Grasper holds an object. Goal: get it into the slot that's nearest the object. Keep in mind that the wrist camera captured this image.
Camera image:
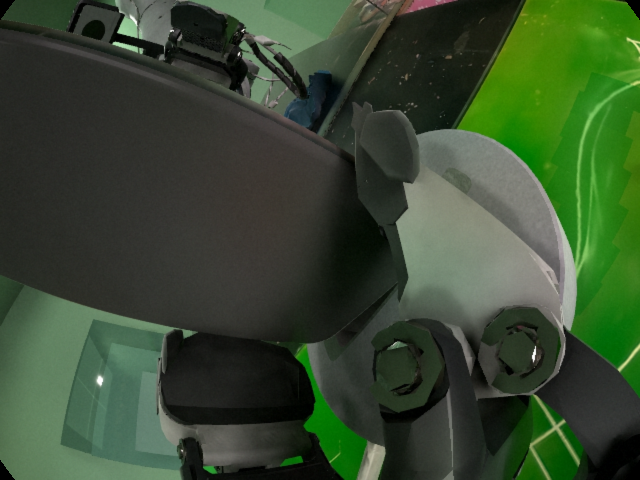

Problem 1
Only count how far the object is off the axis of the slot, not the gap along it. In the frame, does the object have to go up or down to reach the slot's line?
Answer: It has to go up in the frame.
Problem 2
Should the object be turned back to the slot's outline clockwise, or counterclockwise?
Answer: counterclockwise
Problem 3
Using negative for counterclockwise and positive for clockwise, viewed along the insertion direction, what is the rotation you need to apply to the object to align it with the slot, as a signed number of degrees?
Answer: -9°
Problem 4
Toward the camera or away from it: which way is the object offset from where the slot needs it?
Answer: Away
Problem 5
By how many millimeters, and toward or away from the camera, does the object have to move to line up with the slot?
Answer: 3.1 mm toward the camera.
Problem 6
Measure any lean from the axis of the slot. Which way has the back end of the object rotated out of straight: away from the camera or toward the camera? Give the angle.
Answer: Toward the camera, 6°
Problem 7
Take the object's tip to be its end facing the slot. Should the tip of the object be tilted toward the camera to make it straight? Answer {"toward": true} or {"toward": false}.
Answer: {"toward": true}
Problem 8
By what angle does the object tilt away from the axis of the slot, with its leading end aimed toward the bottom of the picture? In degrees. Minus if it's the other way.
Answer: -1
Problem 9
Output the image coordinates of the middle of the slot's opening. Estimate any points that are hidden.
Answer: [387, 277]
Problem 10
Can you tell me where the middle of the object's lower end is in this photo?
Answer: [375, 289]
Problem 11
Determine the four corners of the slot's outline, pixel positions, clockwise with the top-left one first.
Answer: [437, 187], [457, 201], [341, 350], [333, 330]
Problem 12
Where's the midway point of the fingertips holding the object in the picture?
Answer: [279, 251]
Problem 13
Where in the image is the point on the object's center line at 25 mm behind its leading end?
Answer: [328, 278]
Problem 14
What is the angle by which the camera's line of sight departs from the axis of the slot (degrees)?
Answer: 46 degrees
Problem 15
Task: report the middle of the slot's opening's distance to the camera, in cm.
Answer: 10.8 cm
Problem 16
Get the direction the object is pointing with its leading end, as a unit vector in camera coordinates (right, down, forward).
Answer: [0.79, 0.27, 0.56]
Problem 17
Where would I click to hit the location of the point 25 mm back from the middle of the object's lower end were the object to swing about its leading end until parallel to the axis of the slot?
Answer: [324, 276]
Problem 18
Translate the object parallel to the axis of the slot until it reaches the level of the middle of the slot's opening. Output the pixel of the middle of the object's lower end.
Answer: [379, 290]
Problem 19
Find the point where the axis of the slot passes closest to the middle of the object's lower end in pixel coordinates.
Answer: [384, 276]
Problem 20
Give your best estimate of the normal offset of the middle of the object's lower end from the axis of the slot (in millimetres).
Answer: 6.4 mm
